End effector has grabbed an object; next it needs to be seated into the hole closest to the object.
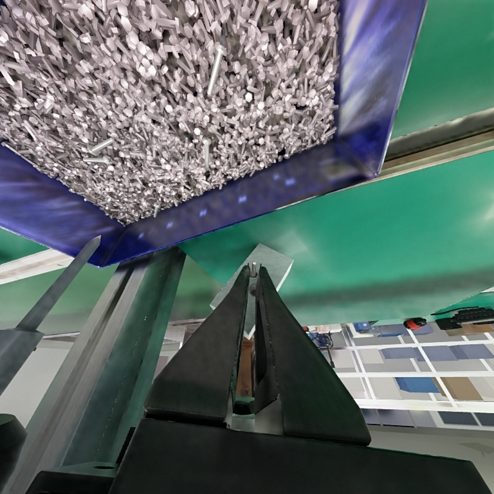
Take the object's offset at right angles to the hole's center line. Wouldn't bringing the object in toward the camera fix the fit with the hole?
Yes
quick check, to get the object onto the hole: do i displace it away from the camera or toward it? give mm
toward the camera, 2 mm
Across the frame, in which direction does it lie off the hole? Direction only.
left
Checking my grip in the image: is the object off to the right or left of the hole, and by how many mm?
Left, 2 mm
